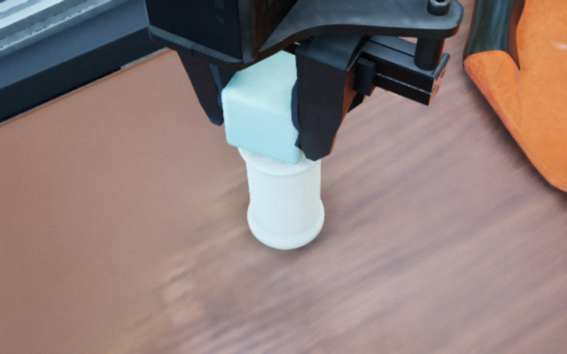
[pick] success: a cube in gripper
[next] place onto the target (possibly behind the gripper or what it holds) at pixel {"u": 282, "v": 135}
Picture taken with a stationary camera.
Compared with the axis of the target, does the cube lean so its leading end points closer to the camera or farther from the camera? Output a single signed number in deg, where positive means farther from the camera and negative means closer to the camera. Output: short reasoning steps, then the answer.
Leading end at [276, 128]
20 mm back along its center line: [274, 86]
If it were straight, that would be at [273, 87]
The difference has a component of 0.6 px farther from the camera
At about 2.5 px/mm, that's 0.6 / 2.5 = 0.2 mm
Its rear end leans asin(0.2 / 20) = 1° that way, so its leading end points closer to the camera
=> -1
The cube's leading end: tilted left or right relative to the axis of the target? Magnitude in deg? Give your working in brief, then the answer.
Leading end at [276, 128]
20 mm back along its center line: [274, 86]
If it were straight, that would be at [273, 87]
The difference has a component of 1.1 px right
At about 3.33 px/mm, that's 1.1 / 3.33 = 0.3 mm
Its rear end leans asin(0.3 / 20) = 1° that way, so its leading end points left
=> left, 1°
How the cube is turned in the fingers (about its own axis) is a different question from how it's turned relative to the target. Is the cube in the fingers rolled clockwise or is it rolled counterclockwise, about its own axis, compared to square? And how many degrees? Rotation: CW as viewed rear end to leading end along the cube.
counterclockwise, 6°
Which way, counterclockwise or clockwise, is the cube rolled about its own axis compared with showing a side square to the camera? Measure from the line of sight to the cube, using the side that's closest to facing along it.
clockwise
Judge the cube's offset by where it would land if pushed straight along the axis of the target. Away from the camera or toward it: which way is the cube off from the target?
away
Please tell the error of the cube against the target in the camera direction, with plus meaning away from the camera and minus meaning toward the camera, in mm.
+1.6 mm
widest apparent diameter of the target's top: 92 px
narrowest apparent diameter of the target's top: 72 px
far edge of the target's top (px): [280, 100]
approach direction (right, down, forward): [0.03, 0.57, 0.82]
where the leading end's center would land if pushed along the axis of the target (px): [276, 132]
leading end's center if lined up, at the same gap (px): [282, 132]
